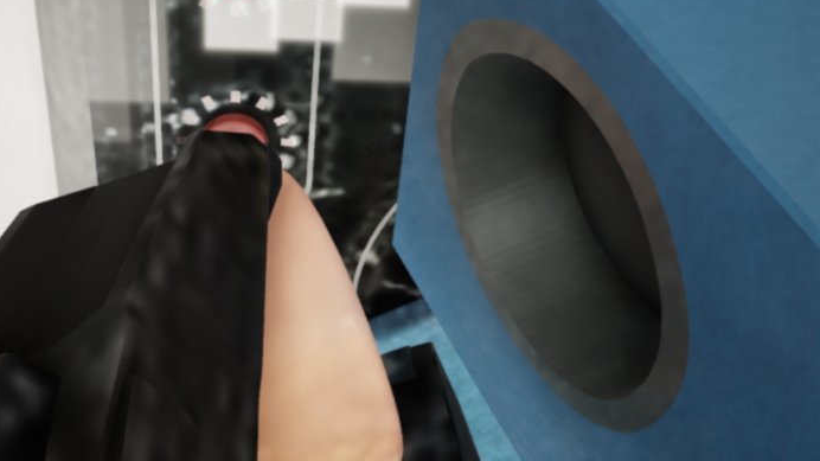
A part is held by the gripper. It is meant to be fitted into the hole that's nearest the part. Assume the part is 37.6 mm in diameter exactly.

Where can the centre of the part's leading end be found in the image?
(342, 313)

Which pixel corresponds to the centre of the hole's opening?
(540, 228)

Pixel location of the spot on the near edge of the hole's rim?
(632, 191)

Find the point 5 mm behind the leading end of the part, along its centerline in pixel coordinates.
(303, 329)

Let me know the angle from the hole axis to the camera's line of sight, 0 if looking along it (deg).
64 degrees

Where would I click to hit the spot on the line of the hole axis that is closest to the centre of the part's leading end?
(368, 298)

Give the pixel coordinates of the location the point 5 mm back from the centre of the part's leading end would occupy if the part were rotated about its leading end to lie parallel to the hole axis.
(303, 328)

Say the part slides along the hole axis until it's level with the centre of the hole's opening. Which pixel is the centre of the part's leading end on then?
(497, 250)

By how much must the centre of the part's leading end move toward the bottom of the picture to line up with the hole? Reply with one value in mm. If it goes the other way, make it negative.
0

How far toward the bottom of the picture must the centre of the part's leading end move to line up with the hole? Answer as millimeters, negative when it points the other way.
0

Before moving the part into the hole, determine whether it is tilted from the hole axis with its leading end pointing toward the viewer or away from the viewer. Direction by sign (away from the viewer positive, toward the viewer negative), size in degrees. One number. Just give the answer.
-4

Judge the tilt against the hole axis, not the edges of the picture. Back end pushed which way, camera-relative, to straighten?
Toward the camera.

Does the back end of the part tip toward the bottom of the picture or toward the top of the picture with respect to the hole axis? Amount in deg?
down, 1 degree

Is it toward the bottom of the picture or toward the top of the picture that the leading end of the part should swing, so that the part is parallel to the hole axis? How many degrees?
down, 1 degree

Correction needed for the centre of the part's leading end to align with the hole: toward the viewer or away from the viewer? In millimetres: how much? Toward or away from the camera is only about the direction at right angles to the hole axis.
toward, 13 mm

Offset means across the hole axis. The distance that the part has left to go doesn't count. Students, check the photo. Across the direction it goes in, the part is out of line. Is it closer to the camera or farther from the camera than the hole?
Farther
